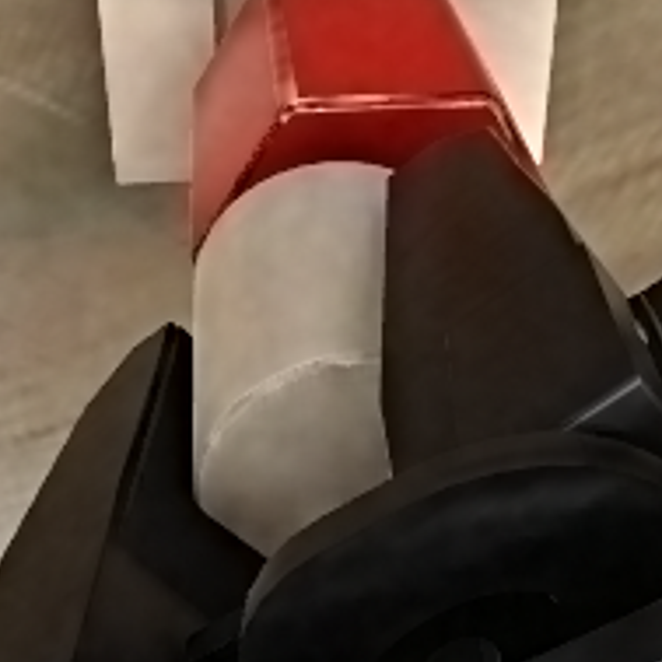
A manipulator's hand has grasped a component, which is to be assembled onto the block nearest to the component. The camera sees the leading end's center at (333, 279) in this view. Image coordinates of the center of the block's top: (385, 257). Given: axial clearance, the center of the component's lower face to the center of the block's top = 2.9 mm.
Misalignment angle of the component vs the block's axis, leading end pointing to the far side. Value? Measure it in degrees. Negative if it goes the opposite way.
+0.3
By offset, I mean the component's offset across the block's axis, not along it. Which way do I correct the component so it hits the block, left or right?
right
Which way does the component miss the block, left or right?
left
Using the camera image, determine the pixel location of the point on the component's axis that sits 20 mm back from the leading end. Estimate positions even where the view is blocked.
(353, 405)
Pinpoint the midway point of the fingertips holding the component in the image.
(352, 333)
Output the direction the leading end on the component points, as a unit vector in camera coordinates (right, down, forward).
[-0.07, -0.52, 0.85]
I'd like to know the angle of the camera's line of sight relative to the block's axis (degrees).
35.1
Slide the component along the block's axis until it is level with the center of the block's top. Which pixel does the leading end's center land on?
(331, 264)
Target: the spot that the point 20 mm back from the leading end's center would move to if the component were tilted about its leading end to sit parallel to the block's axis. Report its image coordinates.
(355, 406)
